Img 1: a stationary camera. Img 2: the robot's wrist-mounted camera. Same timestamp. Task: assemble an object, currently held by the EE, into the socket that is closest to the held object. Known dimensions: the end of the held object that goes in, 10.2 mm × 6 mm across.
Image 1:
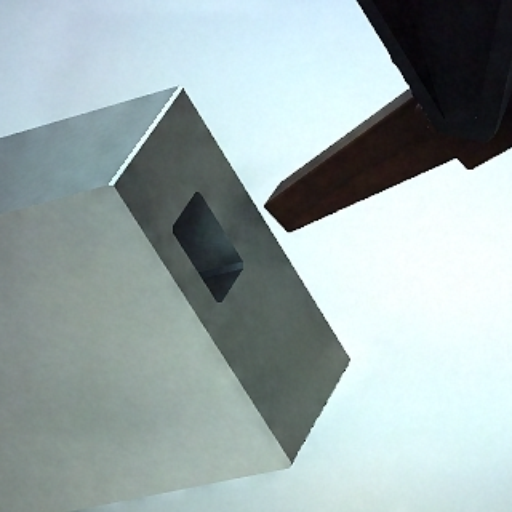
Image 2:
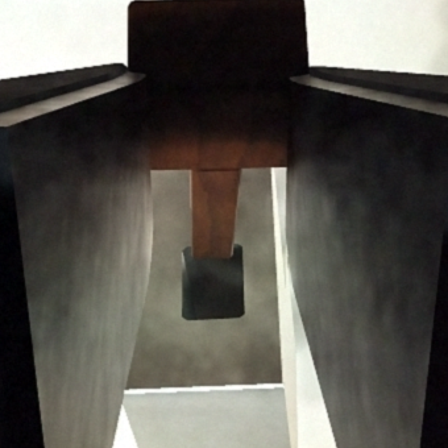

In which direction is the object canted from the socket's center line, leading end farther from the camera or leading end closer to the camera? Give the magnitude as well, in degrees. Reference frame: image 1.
Farther, 13 degrees
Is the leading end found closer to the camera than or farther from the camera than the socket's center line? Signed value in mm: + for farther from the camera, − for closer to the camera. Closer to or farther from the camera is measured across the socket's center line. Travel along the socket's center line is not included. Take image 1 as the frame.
-3.1
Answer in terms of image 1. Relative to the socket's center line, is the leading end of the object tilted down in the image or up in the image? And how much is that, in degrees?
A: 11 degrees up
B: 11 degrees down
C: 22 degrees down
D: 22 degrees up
B
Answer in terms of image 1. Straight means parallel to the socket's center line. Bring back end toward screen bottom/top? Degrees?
Toward screen bottom, 11°
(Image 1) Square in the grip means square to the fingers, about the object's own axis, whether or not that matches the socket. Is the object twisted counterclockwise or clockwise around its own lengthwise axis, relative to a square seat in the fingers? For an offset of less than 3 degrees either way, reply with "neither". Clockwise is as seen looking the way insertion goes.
neither
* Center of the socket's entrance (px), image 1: [208, 247]
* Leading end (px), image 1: [283, 208]
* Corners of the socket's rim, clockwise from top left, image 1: [197, 189], [245, 265], [219, 306], [170, 229]
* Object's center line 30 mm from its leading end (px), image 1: [417, 131]
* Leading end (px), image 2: [211, 242]
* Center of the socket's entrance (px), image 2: [212, 281]
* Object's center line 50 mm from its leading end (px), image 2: [215, 87]
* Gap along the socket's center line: 16.6 mm
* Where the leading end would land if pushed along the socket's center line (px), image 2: [222, 301]
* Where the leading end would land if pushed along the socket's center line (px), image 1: [191, 232]
